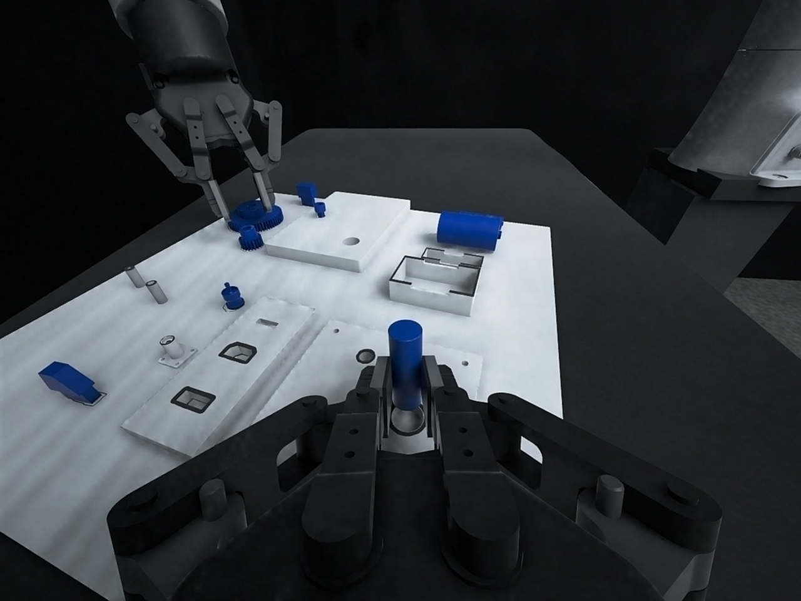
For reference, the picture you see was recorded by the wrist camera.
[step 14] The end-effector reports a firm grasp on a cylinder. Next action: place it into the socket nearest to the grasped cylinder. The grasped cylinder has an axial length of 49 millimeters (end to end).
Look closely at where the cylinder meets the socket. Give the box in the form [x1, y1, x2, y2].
[340, 300, 520, 480]
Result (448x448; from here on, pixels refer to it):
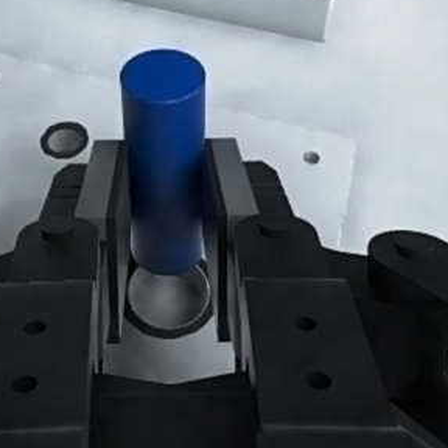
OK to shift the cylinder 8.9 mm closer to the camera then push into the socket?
No. Tilt the cylinder's top 6° closer to the camera, pivoting on its bottom. Then make that move, and slide it straight in.
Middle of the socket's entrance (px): (168, 290)
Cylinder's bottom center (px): (167, 246)
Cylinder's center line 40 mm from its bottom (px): (163, 110)
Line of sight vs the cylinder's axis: 39°
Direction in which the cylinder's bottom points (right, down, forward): [0.03, 0.83, 0.55]
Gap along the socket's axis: 2.6 mm
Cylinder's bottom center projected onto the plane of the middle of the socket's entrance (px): (167, 253)
